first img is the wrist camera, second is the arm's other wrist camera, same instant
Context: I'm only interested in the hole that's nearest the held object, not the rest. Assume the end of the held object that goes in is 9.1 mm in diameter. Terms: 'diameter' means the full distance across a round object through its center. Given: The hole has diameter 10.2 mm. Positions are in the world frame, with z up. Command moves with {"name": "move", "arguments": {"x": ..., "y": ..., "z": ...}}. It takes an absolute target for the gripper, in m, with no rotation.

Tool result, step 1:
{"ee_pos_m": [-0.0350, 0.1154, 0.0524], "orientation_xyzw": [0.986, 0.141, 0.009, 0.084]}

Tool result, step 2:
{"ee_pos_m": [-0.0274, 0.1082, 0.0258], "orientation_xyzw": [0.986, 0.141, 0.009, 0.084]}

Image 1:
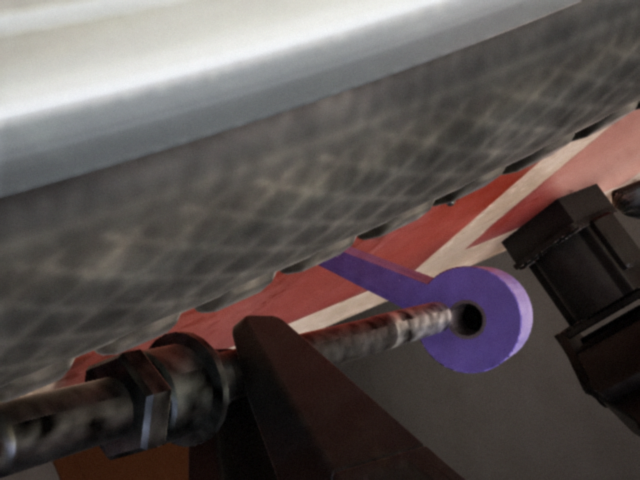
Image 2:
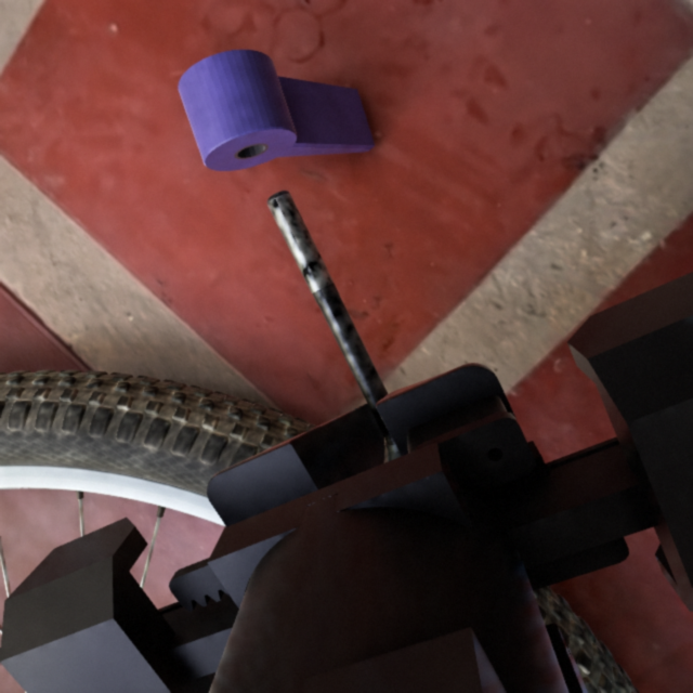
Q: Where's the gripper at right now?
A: [-0.0274, 0.1082, 0.0258]
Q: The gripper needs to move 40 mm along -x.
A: {"name": "move", "arguments": {"x": -0.0674, "y": 0.1082, "z": 0.0258}}
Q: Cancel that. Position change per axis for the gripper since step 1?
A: [0.0076, -0.0072, -0.0266]
